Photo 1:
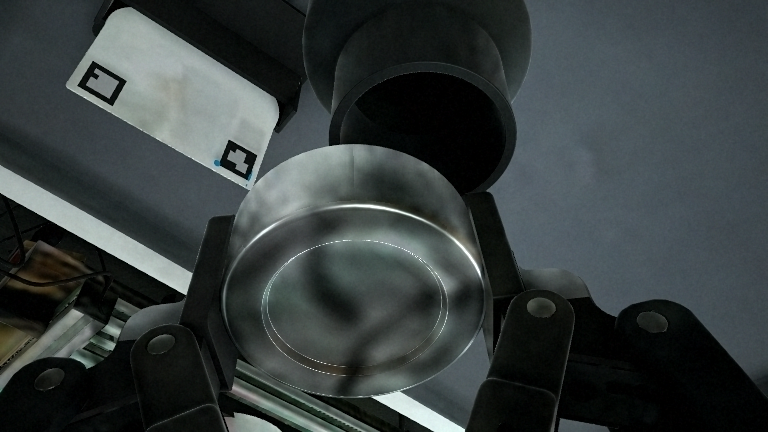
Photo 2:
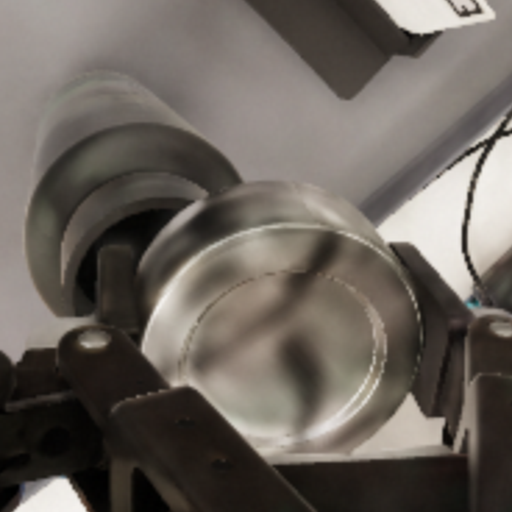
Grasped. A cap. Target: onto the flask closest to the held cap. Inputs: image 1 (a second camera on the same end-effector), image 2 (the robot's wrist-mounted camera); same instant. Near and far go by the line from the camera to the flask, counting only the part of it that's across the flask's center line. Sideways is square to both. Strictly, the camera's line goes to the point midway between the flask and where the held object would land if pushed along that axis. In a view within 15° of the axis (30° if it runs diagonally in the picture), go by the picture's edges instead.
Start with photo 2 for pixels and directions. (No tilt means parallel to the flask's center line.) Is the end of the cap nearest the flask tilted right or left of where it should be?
right
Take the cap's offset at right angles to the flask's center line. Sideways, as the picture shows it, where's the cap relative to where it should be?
Too far right
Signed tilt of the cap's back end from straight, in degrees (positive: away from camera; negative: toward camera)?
+4.8°
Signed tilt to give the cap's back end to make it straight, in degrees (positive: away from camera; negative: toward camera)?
-4.8°
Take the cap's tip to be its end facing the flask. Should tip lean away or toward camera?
away
